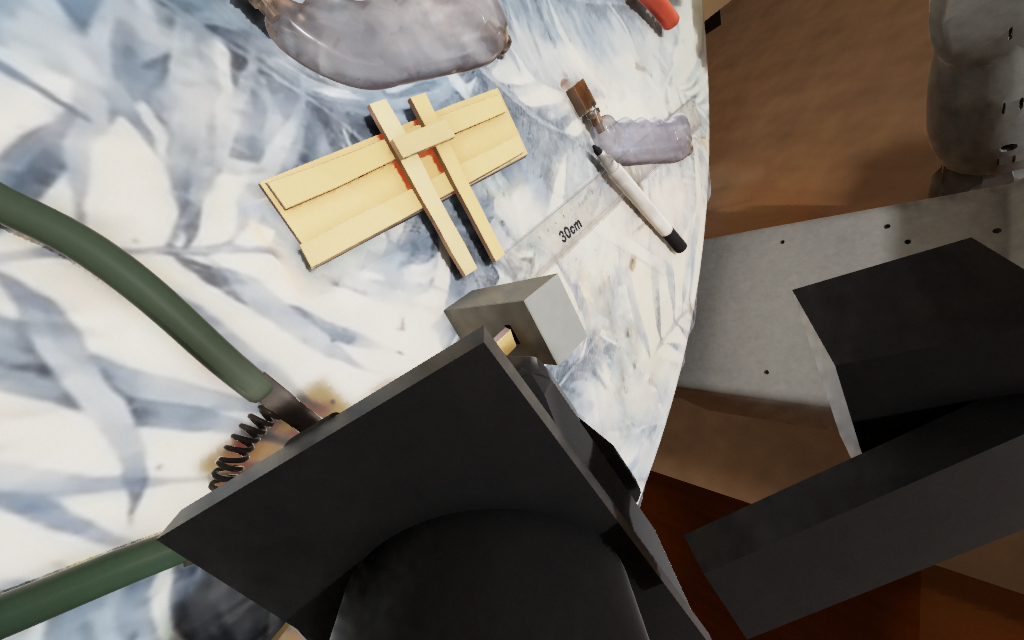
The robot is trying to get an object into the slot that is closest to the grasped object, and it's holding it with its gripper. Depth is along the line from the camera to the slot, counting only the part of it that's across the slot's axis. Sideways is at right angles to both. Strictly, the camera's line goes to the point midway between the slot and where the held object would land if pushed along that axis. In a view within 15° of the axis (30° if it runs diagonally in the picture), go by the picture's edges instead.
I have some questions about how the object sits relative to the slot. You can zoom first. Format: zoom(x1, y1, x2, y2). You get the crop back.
zoom(440, 290, 540, 390)
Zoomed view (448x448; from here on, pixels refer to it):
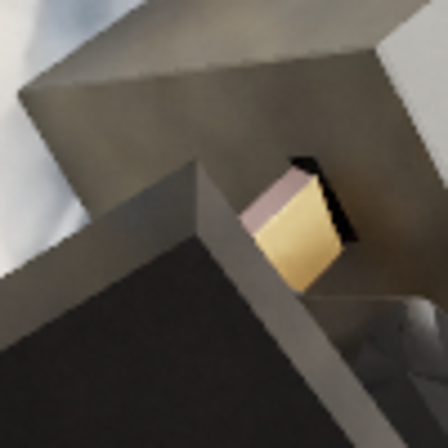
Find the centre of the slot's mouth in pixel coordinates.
[325, 200]
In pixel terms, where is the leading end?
[322, 207]
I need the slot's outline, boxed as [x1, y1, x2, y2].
[287, 156, 362, 244]
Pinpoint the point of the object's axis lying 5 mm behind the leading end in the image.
[290, 238]
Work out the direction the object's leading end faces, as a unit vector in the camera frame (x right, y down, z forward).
[0.67, -0.63, 0.40]
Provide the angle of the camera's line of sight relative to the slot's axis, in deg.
60 degrees
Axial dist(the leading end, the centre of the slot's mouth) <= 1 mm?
yes
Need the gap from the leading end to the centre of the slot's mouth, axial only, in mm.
0.8 mm
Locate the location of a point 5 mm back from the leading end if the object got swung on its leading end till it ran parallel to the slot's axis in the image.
[290, 234]
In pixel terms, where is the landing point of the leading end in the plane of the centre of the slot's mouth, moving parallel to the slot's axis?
[327, 202]
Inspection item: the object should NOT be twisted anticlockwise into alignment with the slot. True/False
False
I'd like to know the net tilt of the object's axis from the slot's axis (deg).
9 degrees
